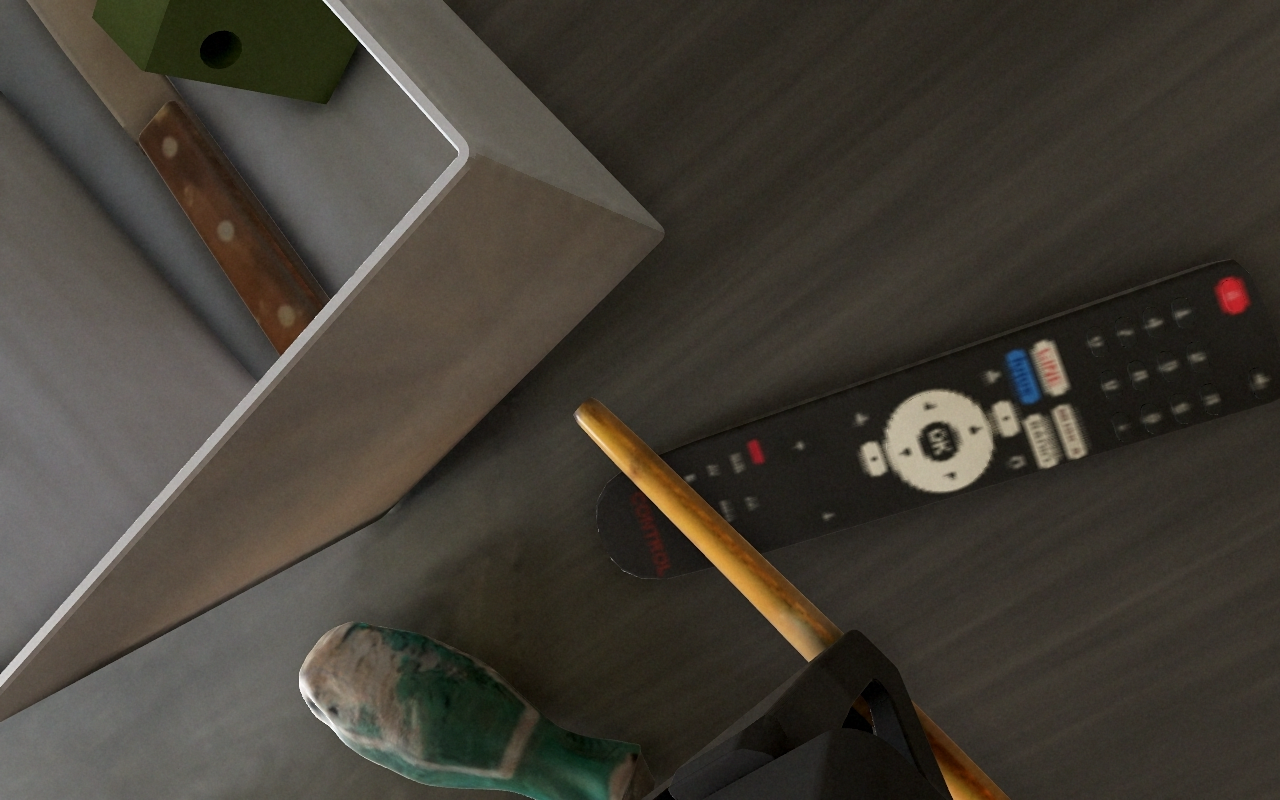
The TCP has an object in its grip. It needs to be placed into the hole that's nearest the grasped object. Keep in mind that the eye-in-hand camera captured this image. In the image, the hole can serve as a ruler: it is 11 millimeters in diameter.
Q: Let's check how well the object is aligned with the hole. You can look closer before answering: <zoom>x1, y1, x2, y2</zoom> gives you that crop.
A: <zoom>190, 0, 800, 610</zoom>
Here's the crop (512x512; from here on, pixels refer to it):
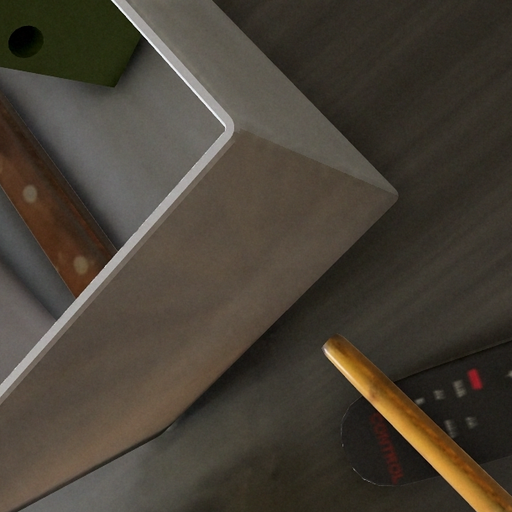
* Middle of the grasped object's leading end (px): [329, 340]
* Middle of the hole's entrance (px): [26, 42]
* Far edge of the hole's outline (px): [37, 53]
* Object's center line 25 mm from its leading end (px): [390, 401]
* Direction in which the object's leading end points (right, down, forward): [-0.71, -0.70, 0.07]
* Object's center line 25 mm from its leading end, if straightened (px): [388, 402]
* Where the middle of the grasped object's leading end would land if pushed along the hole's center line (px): [39, 37]
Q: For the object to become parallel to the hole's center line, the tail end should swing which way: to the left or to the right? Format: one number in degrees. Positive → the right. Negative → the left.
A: -2
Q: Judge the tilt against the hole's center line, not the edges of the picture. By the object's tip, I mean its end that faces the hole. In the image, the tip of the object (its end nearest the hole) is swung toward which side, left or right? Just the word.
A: left
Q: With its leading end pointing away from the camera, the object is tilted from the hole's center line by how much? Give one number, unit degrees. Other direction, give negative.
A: -1
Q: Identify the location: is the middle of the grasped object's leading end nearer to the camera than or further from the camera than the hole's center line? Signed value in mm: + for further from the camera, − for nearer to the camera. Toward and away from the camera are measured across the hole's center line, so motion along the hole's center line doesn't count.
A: +2
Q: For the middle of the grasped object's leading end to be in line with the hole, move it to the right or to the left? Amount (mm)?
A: 4 mm left
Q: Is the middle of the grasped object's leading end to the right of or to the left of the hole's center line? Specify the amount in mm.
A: 4 mm right
